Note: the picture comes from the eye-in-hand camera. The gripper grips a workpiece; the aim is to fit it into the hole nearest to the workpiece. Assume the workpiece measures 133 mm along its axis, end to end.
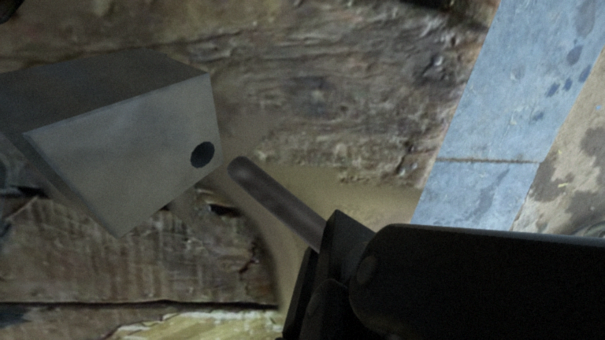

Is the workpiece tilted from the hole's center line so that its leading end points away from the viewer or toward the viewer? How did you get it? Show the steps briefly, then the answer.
Leading end at [232, 163]
30 mm back along its center line: [282, 202]
If it were straight, that would be at [287, 192]
The difference has a component of 1.6 px away from the viewer
At about 0.71 px/mm, that's 1.6 / 0.71 = 2.3 mm
Its back end leans asin(2.3 / 30) = 4° that way, so its leading end points toward the viewer
=> toward
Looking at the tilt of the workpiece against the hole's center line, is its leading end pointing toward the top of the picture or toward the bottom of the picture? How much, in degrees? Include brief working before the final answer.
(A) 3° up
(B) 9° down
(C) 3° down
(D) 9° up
Leading end at [232, 163]
30 mm back along its center line: [282, 202]
If it were straight, that would be at [287, 192]
The difference has a component of 11.7 px toward the bottom of the picture
At about 2.39 px/mm, that's 11.7 / 2.39 = 4.9 mm
Its back end leans asin(4.9 / 30) = 9° that way, so its leading end points toward the top of the picture
=> D
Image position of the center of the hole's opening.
[203, 154]
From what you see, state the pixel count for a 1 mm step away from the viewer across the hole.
1.5
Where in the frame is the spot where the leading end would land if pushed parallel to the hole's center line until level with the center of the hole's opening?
[207, 149]
